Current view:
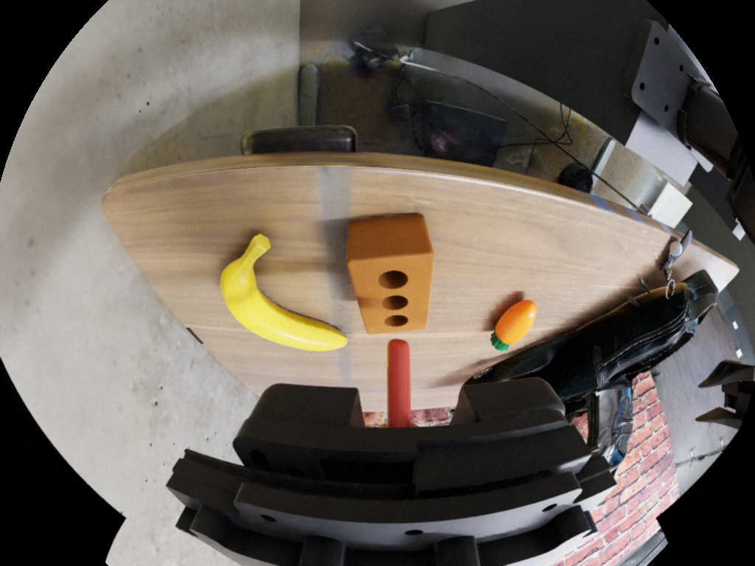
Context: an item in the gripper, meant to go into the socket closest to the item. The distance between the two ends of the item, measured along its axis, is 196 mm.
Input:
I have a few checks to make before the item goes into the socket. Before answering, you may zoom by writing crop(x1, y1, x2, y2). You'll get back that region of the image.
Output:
crop(290, 280, 470, 460)
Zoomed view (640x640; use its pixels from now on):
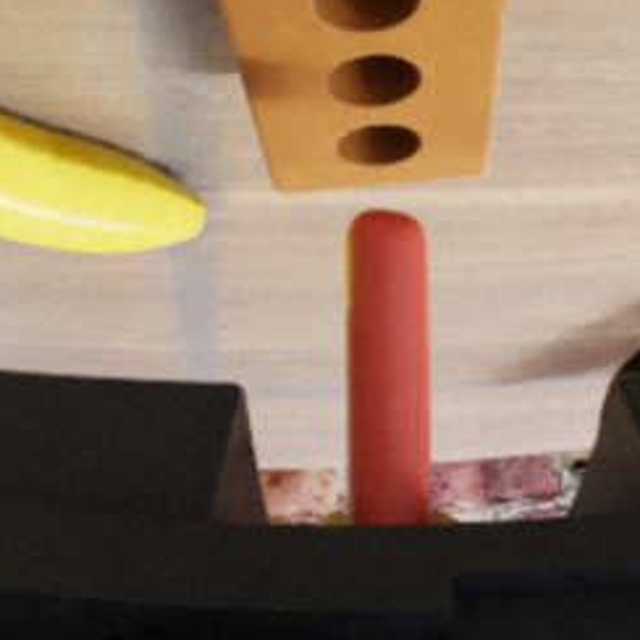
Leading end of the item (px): [384, 216]
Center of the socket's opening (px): [372, 82]
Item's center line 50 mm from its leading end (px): [365, 480]
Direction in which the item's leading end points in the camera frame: [0.09, -0.78, 0.62]
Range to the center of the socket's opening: 20.0 cm
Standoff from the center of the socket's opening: 33 mm
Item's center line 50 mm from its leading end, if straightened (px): [407, 481]
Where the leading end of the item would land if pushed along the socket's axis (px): [371, 70]

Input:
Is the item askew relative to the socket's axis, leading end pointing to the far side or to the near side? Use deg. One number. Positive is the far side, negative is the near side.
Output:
1.2

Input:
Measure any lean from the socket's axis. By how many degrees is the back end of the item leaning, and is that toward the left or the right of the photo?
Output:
7.9°, toward the left.

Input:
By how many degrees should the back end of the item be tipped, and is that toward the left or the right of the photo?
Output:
7.9°, toward the right.

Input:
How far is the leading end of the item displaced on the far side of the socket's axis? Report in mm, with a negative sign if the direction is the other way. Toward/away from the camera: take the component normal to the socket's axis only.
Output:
-4

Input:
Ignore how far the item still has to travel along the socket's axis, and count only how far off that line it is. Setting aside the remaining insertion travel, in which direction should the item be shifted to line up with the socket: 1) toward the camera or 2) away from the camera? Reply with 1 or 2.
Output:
2
